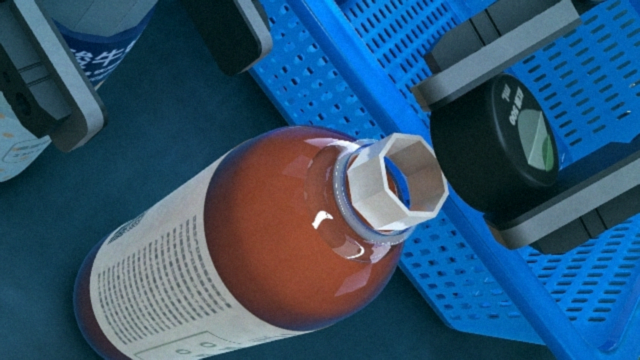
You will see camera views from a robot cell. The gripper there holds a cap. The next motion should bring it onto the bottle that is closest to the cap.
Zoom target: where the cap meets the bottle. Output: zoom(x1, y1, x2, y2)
zoom(340, 60, 570, 290)
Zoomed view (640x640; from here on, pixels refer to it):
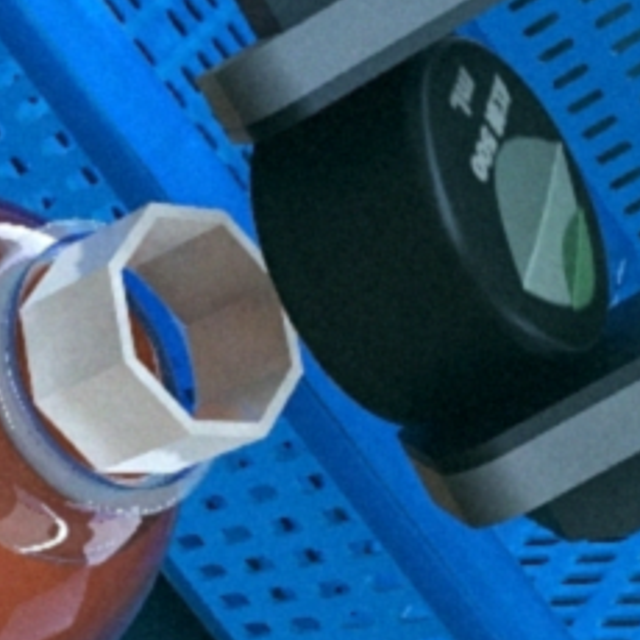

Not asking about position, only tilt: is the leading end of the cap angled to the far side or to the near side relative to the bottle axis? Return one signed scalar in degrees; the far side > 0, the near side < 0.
-12.4

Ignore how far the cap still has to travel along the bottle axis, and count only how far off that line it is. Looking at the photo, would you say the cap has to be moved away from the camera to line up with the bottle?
Yes

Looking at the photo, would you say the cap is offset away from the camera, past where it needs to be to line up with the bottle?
No
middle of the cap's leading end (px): (353, 264)
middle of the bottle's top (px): (208, 320)
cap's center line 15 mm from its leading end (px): (500, 197)
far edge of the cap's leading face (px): (422, 232)
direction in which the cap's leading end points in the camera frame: [-0.71, 0.35, 0.61]
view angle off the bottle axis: 46.5 degrees
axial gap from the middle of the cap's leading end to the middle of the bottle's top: 22.6 mm
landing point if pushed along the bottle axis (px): (185, 340)
